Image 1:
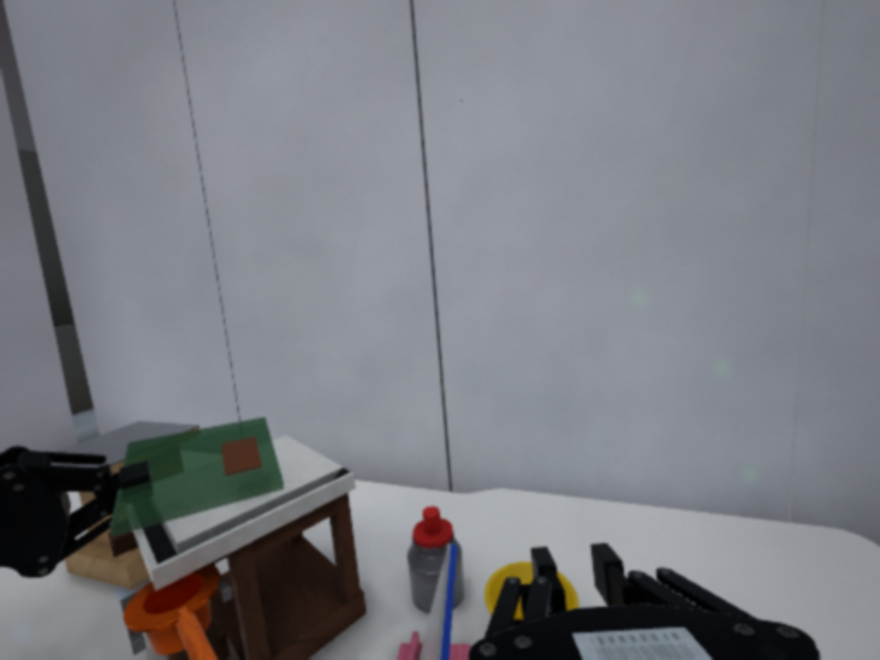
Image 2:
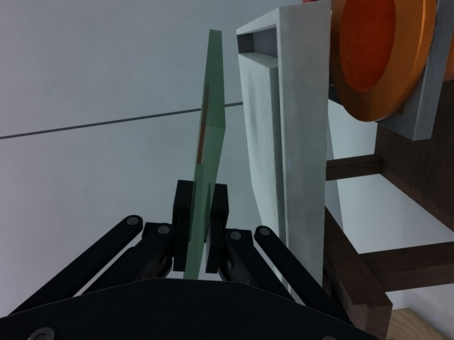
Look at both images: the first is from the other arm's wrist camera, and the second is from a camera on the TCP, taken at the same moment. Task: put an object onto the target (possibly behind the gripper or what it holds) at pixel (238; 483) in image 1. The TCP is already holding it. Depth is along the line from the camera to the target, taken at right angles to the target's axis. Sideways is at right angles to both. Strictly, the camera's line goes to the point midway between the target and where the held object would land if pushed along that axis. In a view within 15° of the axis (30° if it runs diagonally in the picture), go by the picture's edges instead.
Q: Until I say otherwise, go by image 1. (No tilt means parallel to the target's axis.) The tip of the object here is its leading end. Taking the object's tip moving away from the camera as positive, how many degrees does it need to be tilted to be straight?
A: -15.9°
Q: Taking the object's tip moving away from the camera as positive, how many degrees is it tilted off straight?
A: 15.9°
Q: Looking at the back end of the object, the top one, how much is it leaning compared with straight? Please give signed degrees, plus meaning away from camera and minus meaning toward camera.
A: -15.9°
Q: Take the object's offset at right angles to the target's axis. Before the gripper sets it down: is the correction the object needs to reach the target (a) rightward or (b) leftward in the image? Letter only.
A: a
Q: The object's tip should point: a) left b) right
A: b
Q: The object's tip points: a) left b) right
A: a
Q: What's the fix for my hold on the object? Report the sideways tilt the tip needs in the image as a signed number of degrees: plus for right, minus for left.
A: 2.5°
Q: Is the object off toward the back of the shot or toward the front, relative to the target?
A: Toward the front
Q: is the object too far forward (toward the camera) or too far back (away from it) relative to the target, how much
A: too far forward, 16 mm
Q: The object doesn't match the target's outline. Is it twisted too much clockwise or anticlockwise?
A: clockwise
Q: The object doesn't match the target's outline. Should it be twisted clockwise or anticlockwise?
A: anticlockwise
